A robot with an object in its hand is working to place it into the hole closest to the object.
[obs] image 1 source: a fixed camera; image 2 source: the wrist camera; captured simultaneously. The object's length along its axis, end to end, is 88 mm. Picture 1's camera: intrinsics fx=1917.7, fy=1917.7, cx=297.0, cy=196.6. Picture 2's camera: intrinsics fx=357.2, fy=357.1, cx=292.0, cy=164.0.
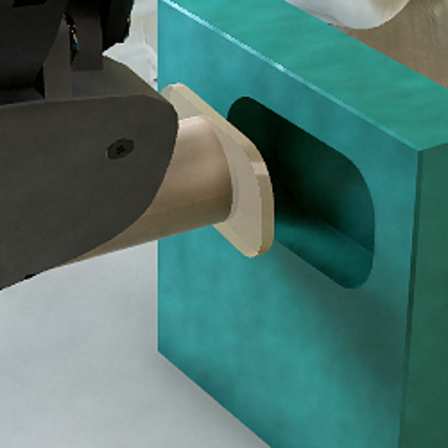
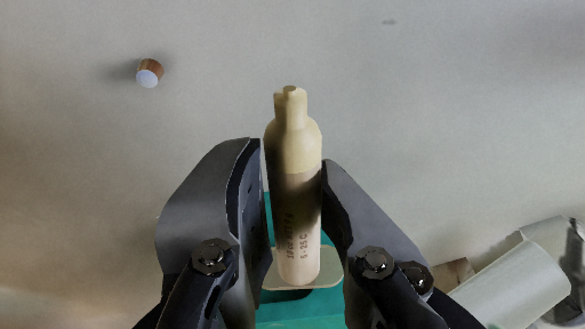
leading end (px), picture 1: x=219, y=166
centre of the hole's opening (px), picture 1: x=296, y=191
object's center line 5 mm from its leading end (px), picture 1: x=192, y=173
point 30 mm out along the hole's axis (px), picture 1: x=140, y=237
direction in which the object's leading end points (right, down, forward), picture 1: [0.88, -0.24, 0.42]
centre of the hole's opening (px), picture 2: x=269, y=278
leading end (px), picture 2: x=298, y=267
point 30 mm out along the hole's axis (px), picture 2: x=253, y=240
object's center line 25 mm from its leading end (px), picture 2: x=297, y=231
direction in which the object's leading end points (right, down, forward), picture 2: [0.04, 0.76, 0.65]
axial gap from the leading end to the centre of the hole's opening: 5.5 mm
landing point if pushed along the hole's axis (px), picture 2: x=300, y=274
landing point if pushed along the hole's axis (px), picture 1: x=246, y=159
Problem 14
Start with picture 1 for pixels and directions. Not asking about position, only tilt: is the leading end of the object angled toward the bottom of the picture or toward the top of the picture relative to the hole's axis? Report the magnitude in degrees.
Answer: 1° down
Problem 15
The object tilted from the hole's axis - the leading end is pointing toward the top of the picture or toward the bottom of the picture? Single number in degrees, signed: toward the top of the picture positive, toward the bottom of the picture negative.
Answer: -1
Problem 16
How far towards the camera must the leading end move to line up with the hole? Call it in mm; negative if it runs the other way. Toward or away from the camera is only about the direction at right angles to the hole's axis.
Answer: 12.5
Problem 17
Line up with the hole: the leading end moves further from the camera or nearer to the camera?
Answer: nearer
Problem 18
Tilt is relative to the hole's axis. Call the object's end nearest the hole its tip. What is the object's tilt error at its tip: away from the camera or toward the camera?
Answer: The tip is off by 7° toward the camera.
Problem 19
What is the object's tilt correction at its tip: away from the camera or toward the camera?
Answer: The tip needs 7° away from the camera.
